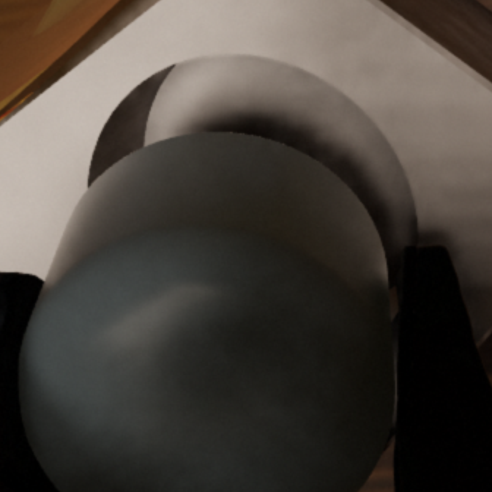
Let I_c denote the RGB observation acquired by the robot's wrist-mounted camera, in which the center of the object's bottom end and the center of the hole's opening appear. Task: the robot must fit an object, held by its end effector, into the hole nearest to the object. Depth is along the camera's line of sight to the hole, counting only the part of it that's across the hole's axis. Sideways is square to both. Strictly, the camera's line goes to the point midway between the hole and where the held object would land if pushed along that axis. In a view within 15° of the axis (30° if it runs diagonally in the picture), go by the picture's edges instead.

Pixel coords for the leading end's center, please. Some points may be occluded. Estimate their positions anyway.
[222, 282]
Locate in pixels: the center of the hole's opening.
[245, 222]
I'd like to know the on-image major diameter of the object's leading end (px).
330 px
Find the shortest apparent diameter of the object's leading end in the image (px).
287 px
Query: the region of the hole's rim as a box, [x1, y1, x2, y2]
[87, 54, 417, 378]
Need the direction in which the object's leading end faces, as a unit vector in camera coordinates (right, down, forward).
[0.04, -0.38, 0.93]
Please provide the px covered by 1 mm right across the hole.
9.4
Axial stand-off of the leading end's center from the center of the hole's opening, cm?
0.59 cm
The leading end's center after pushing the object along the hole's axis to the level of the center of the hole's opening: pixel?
[240, 259]
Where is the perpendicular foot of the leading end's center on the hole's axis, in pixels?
[227, 244]
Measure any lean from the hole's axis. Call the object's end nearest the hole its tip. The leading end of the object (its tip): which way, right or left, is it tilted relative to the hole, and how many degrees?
Left, 15°
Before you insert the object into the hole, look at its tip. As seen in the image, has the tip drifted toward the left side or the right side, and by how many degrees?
The left side, 15 degrees
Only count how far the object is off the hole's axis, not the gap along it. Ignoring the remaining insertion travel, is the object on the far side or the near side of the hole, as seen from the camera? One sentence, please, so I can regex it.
It is on the far side.
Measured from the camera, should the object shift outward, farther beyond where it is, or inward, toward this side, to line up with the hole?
Inward
